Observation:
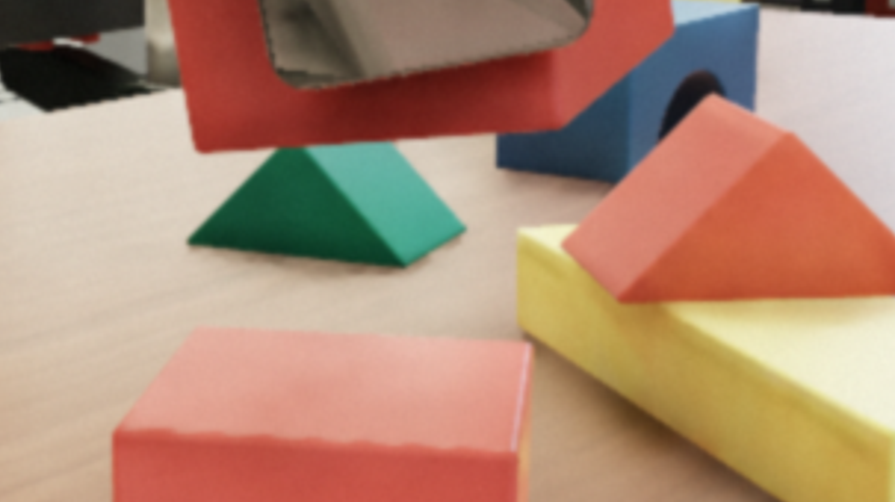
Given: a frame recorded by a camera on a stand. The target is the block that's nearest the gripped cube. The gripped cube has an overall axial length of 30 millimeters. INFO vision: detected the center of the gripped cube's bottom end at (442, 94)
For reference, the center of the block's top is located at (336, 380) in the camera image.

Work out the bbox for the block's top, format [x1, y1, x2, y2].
[108, 322, 535, 454]

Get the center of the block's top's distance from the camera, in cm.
15.1 cm

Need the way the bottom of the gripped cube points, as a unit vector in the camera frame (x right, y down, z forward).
[0.19, 0.96, 0.21]

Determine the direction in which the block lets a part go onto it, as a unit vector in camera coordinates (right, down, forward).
[0.02, 0.98, 0.20]

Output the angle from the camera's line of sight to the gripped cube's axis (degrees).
79°

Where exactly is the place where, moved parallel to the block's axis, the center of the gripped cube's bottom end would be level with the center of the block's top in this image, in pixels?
(439, 378)

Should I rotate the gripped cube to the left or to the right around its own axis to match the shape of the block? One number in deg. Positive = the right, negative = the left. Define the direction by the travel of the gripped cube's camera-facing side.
17

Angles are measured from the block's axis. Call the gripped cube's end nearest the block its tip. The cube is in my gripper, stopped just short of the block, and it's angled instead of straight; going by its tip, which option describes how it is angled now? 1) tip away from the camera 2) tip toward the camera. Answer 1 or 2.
1

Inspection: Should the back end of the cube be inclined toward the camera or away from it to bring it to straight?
The back end should be inclined 2° away from the camera.

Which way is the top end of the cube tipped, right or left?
It's tipped left.

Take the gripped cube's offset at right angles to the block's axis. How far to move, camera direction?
1 mm toward the camera.

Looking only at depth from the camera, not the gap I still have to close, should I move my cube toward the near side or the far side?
Toward the near side.

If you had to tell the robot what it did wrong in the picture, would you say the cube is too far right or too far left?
I'd say it's too far right.
